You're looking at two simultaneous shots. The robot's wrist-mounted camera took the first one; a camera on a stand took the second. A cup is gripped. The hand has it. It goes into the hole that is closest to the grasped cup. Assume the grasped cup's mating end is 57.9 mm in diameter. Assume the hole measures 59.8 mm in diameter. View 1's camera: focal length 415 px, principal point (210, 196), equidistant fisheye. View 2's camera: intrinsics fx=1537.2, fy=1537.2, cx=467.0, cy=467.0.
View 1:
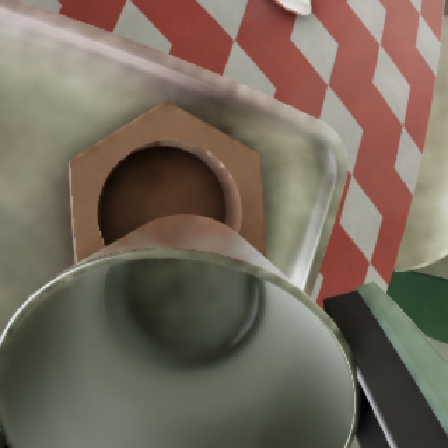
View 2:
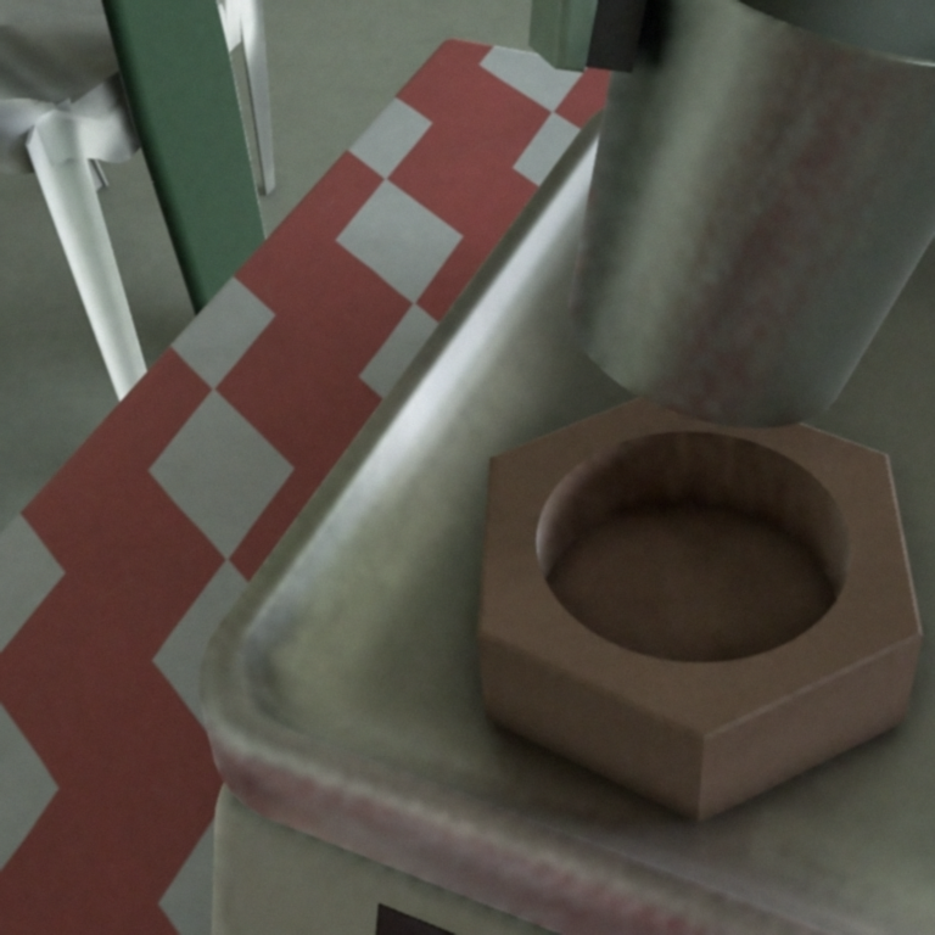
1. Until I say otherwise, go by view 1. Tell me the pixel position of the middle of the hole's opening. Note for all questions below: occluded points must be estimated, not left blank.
(172, 214)
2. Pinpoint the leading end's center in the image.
(185, 292)
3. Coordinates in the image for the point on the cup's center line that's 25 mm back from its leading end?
(182, 322)
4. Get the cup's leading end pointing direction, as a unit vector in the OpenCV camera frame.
[-0.02, -0.12, 0.99]
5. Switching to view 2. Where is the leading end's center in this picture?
(705, 338)
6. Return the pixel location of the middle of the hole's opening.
(691, 538)
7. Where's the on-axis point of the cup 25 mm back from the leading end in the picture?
(747, 227)
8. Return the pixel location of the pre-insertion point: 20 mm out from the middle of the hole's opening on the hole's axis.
(695, 465)
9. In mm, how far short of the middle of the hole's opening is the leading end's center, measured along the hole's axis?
29 mm
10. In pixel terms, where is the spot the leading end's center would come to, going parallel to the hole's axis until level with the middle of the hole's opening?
(699, 447)
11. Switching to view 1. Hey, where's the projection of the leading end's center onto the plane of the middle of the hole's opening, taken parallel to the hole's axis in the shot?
(169, 275)
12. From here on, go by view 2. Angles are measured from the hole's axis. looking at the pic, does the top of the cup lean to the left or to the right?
right
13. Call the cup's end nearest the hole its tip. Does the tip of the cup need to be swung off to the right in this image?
Yes.
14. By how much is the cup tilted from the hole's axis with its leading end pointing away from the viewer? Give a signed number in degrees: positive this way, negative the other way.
-7
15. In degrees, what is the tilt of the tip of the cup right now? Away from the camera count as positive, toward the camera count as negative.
-7°
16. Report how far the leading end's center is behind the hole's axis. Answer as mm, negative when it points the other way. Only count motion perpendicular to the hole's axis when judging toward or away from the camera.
25
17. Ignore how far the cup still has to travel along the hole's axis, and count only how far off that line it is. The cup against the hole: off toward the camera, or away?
away
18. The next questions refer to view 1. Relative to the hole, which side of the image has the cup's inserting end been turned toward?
Right
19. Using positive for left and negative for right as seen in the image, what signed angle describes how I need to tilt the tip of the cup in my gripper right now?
15°
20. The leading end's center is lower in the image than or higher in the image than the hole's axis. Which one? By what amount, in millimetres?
25 mm lower
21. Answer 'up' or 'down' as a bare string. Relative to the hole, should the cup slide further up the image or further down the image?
up
